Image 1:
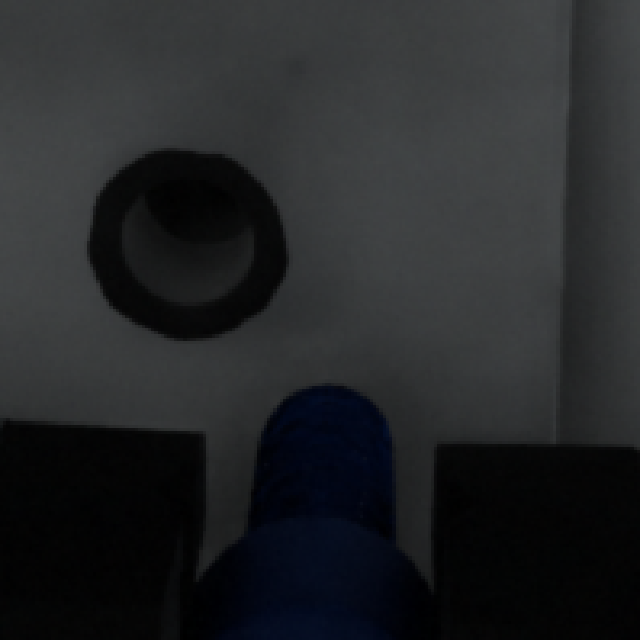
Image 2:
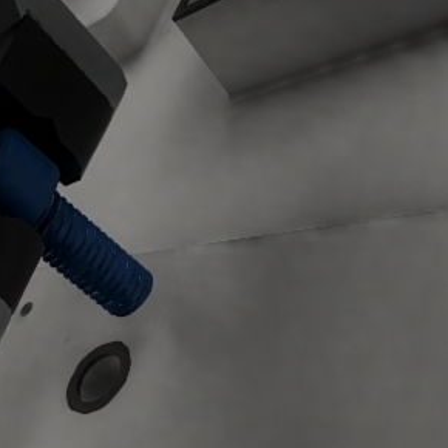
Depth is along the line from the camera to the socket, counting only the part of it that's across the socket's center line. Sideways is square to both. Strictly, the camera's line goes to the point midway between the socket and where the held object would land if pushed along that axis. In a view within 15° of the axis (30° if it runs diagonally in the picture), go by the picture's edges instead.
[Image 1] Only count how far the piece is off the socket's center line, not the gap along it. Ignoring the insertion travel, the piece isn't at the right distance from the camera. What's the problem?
It's too far from the camera.
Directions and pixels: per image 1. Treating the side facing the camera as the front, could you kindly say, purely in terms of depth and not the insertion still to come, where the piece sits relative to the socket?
Behind it
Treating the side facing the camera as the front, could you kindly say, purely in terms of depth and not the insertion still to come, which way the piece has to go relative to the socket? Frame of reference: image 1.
Toward the front
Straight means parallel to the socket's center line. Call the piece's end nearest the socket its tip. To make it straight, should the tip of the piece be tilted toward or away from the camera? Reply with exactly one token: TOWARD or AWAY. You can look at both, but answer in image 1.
TOWARD
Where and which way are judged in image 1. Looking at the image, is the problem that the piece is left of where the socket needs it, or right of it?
It's right of it.
